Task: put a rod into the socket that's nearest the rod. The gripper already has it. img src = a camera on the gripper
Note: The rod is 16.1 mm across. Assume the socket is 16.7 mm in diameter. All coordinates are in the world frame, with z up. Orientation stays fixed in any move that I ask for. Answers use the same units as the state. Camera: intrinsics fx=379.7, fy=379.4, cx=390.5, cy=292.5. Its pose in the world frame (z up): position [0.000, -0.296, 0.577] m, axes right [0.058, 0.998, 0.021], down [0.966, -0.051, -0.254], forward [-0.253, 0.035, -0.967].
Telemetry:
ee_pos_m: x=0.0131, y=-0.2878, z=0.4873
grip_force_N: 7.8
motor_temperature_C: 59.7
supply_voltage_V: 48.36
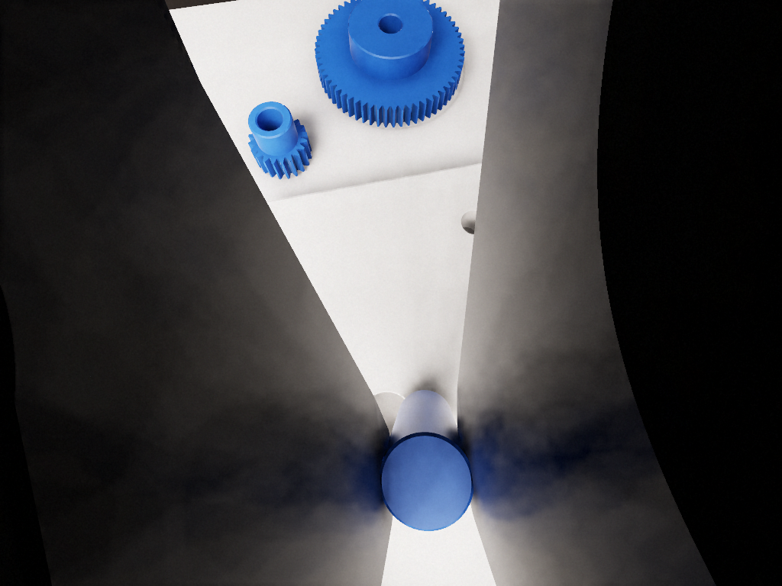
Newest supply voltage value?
48.36 V
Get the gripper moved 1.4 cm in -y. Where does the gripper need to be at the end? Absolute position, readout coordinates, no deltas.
x=0.0131, y=-0.3018, z=0.4873
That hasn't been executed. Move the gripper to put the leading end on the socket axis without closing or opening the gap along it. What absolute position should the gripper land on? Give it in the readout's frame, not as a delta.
x=0.0135, y=-0.2990, z=0.4873
